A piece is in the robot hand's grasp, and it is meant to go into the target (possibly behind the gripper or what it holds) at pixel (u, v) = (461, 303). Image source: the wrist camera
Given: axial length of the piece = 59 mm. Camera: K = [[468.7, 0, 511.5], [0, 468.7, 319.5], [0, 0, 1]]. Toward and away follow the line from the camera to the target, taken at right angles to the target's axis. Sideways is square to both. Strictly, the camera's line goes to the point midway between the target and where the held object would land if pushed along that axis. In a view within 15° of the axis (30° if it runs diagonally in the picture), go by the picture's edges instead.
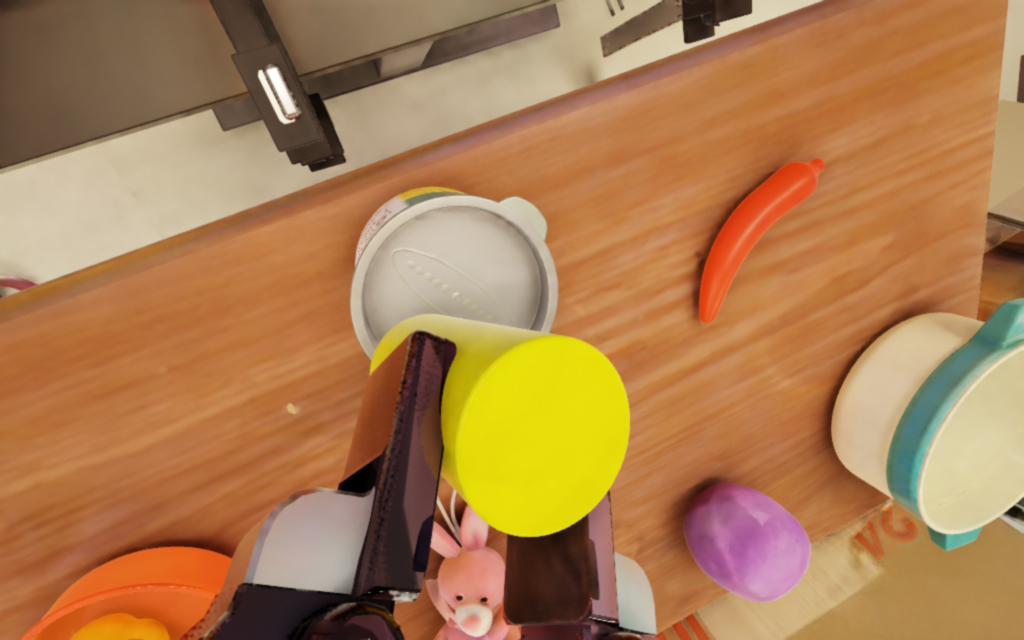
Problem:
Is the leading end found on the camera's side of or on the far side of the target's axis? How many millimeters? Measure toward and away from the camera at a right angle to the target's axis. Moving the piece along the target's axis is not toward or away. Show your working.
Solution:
Leading end at (428, 371), target at (461, 303)
Gap along the axis ≈ 28.1 mm
Pushed straight in, it lands at (416, 334)
Its miss has a component of 9.2 px away from the camera
Scale that way ≈ 3.01 px/mm
Offset = 9.2 / 3.01 = 3.1 mm
=> 3.1 mm to the far side
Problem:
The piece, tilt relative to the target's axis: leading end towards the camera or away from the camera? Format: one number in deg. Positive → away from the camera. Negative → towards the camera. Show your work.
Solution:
Leading end at (428, 371)
50 mm back along its center line: (520, 422)
If it were straight, that would be at (469, 499)
The difference has a component of 35.4 px towards the camera
At about 4.99 px/mm, that's 35.4 / 4.99 = 7.1 mm
Its tail end leans asin(7.1 / 50) = 8° that way, so its leading end points away from the camera
=> 8
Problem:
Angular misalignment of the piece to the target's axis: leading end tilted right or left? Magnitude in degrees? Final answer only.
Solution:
15° left
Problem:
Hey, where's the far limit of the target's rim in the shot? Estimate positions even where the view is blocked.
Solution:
(495, 378)
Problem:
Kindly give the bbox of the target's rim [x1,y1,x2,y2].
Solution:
[363, 207, 548, 388]
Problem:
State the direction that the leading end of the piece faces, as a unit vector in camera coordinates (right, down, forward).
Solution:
[-0.46, -0.07, 0.89]
